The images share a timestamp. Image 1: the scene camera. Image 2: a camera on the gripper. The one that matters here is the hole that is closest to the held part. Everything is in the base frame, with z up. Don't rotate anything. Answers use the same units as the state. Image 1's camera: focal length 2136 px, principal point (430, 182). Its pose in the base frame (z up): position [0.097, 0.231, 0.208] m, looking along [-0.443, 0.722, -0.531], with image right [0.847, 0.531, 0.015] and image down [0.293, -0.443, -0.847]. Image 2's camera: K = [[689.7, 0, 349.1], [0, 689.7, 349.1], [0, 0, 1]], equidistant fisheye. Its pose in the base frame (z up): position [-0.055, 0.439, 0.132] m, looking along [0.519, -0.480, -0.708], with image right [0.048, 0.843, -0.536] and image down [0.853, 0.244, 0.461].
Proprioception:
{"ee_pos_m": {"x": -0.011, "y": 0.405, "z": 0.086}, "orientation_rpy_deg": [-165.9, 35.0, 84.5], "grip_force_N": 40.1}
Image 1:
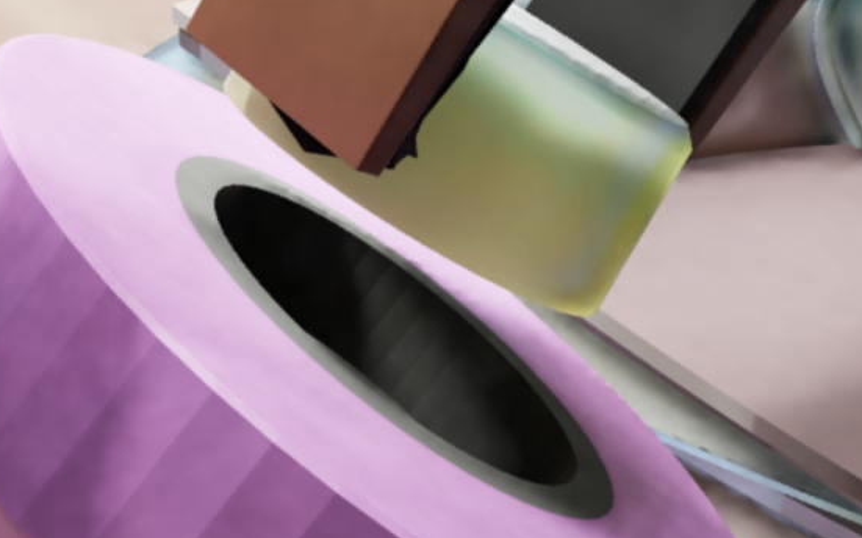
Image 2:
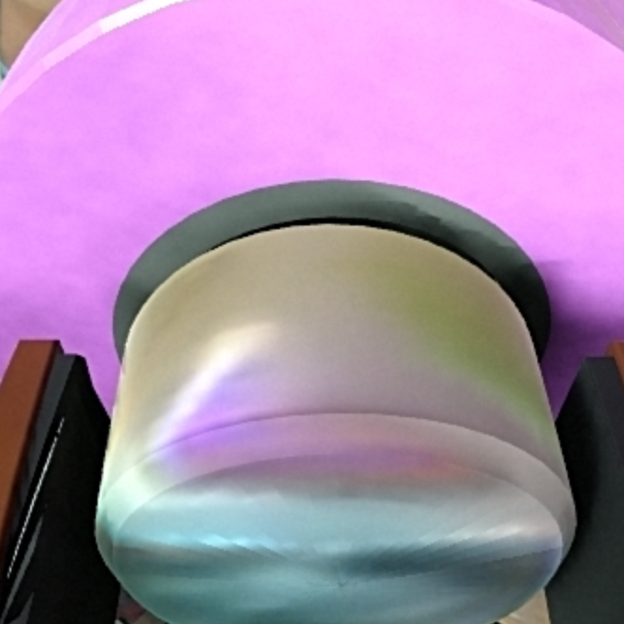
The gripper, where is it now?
{"x": -0.011, "y": 0.405, "z": 0.086}
